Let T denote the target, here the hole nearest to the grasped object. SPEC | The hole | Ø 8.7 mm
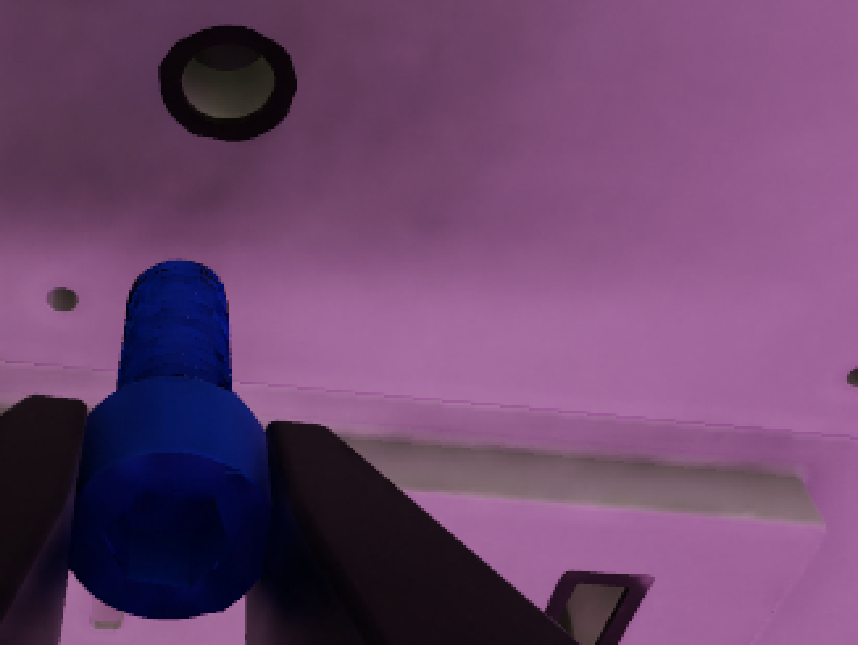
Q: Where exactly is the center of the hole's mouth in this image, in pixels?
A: (228, 84)
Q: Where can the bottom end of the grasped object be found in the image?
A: (177, 303)
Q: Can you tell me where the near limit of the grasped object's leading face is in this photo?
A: (177, 258)
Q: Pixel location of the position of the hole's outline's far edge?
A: (227, 124)
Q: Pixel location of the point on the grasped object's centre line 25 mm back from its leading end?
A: (178, 507)
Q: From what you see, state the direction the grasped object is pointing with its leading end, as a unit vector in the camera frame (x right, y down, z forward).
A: [-0.04, -0.37, 0.93]
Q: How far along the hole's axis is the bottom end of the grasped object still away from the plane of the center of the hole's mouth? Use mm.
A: 21.1 mm
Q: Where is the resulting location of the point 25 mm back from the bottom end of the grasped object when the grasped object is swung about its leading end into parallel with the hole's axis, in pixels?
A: (169, 567)
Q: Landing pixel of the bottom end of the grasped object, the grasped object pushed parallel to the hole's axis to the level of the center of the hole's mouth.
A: (182, 156)
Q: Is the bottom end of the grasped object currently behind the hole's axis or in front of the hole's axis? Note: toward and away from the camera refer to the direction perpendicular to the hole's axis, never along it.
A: behind
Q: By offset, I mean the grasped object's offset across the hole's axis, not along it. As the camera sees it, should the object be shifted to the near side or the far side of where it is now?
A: the near side
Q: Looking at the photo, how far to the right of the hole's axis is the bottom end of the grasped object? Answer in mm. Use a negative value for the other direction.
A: -4.3
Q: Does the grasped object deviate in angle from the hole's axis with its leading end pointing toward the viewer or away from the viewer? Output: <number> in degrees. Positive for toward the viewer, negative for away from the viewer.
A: -12
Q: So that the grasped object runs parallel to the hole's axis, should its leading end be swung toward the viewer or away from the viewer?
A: toward
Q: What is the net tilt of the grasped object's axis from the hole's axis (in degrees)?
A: 12°
